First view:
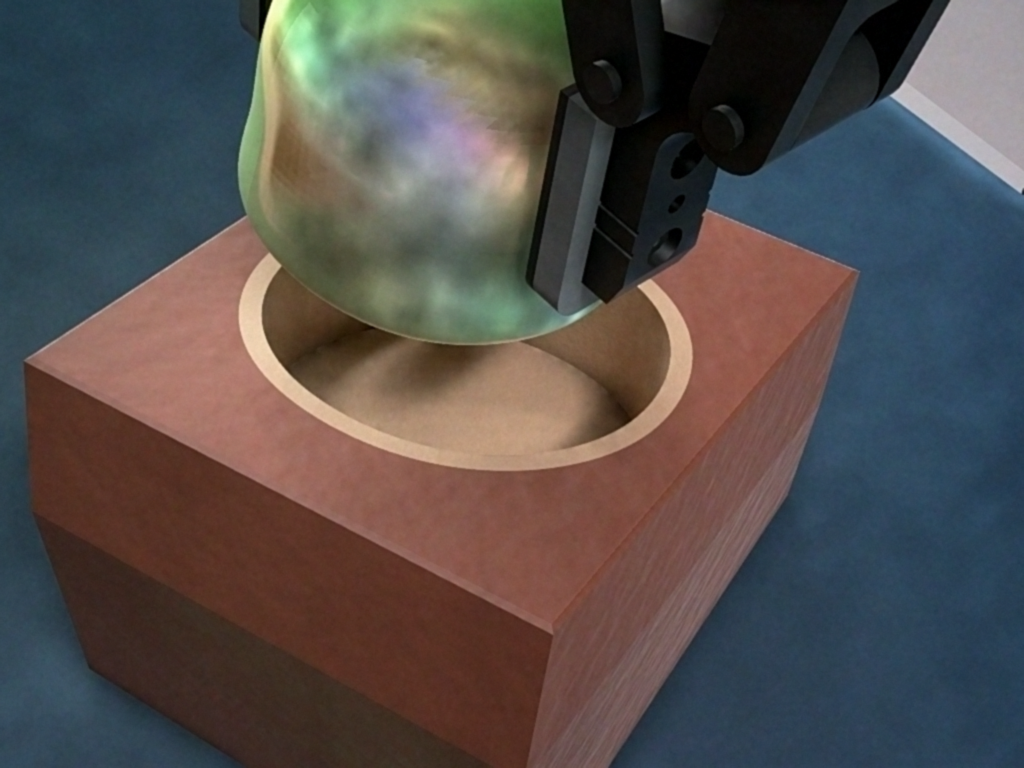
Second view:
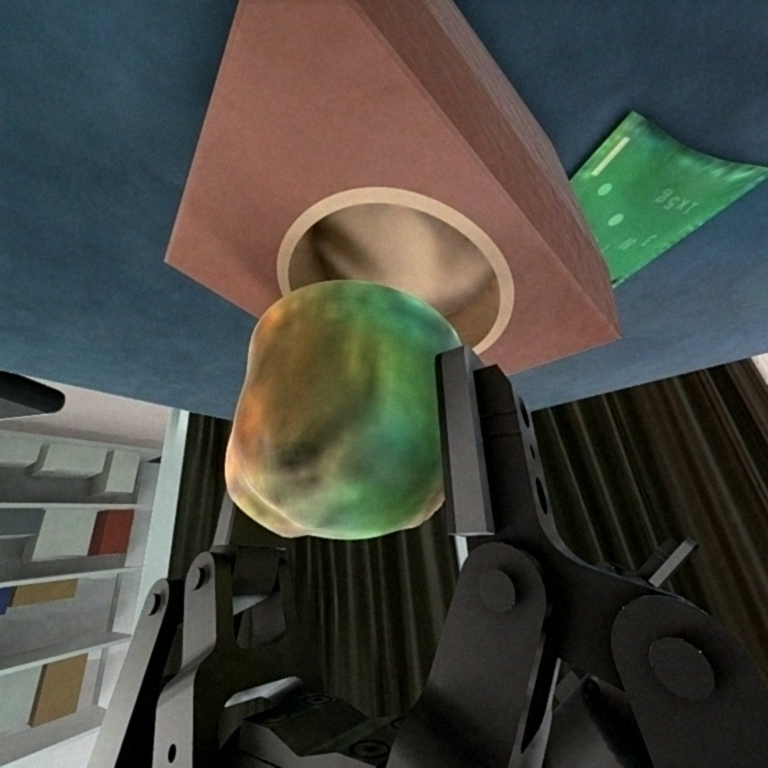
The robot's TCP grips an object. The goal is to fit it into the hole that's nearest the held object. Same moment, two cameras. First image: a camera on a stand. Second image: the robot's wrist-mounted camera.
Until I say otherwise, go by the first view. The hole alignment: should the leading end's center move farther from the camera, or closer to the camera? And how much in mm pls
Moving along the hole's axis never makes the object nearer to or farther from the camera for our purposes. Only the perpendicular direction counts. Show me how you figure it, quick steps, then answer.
The first view: leading end at (437, 214), hole at (468, 323)
The second view: leading end at (358, 356), hole at (389, 306)
Let g be the gap along the axis, d the offset away from the first view's camera, and s the offset to the right in the first view
s ≈ -7.0 mm
In the first view it looks 16.2 mm out along the axis: 0.82 g + 0.58 d + 0.01 s = 16.2
In the second view it looks -4.8 mm across the axis (right is positive): -1.0 d + 0.03 s = -4.8
Solving: g = 16.6 mm, d = 4.6 mm
Final answer: Closer, 4.6 mm
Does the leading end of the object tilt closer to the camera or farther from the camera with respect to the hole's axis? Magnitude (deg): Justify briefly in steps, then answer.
If it were straight, the object would be seen about 58° from end-on
It's seen about 50° from end-on
Its back end leans 58 - 50 = 8° closer to the camera, so its leading end points farther from the camera
Final answer: Farther, 8 deg
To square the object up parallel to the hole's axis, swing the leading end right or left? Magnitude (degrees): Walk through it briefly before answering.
Leading end at (437, 214)
30 mm back along its center line: (472, 56)
If it were straight, that would be at (458, 39)
The difference has a component of 15.6 px right
At about 6.94 px/mm, that's 15.6 / 6.94 = 2.2 mm
Its back end leans asin(2.2 / 30) = 4° that way, so its leading end points left
Final answer: Right, 4 deg
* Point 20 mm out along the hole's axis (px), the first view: (483, 217)
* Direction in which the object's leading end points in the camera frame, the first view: [-0.19, 0.69, 0.70]
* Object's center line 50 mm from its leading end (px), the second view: (335, 535)
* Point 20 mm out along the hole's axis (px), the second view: (374, 357)
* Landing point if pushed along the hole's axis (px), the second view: (371, 315)
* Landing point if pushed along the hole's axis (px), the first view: (427, 301)
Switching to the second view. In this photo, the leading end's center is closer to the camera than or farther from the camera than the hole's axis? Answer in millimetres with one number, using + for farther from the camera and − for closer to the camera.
+7.0
